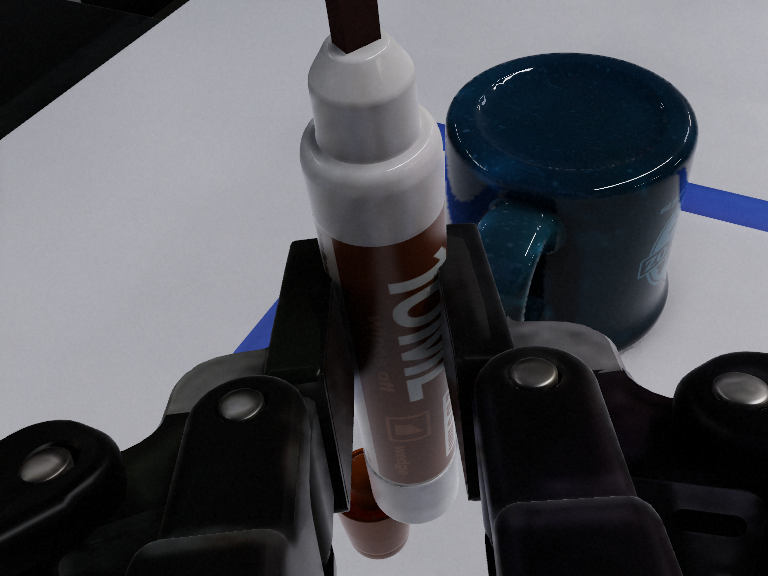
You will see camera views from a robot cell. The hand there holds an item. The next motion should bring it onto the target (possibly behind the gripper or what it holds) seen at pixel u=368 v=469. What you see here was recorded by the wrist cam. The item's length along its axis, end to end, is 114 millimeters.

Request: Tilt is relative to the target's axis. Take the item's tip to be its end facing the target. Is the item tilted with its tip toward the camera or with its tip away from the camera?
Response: It's tilted 4° with its tip away from the camera.

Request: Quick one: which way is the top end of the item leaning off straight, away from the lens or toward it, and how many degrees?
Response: Toward the lens, 4°

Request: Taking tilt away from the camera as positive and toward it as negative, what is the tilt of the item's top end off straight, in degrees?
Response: -4°

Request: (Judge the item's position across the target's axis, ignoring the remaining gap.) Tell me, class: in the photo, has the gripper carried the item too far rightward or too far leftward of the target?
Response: It has carried it too far rightward.

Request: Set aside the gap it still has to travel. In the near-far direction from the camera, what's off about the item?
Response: It's too near the camera.

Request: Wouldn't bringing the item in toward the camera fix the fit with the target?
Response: No
